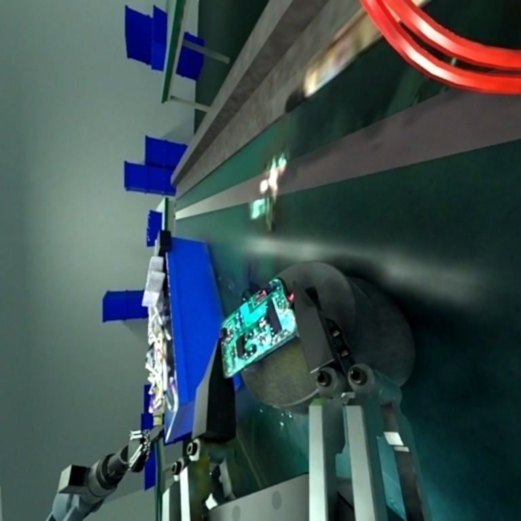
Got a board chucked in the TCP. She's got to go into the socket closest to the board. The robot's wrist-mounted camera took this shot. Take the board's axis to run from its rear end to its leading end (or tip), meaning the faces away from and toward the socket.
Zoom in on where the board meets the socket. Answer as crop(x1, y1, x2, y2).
crop(210, 280, 380, 450)
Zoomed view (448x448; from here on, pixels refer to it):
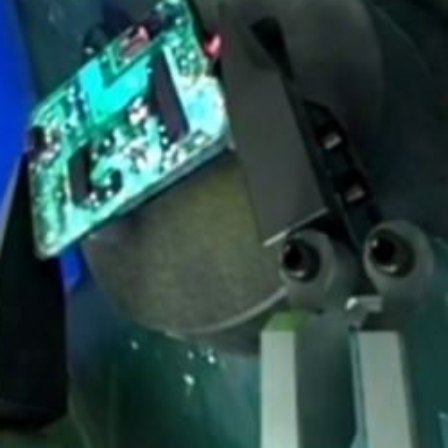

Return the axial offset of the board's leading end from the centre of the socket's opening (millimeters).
5 mm

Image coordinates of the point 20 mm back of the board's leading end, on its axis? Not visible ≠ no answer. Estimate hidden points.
(116, 126)

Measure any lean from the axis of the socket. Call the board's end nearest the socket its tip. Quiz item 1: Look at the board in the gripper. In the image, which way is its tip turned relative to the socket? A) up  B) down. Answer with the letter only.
A

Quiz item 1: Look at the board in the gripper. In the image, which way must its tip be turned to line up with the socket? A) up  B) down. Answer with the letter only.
B

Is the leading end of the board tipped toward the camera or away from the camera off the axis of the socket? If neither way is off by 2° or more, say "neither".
Away

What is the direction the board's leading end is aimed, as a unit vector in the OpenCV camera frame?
[0.69, 0.45, 0.57]

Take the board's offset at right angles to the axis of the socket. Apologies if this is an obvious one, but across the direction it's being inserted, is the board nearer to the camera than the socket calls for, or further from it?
nearer

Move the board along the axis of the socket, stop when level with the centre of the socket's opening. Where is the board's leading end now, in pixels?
(184, 155)

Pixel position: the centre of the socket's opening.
(201, 111)

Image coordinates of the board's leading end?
(171, 148)

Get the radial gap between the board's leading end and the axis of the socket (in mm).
12 mm
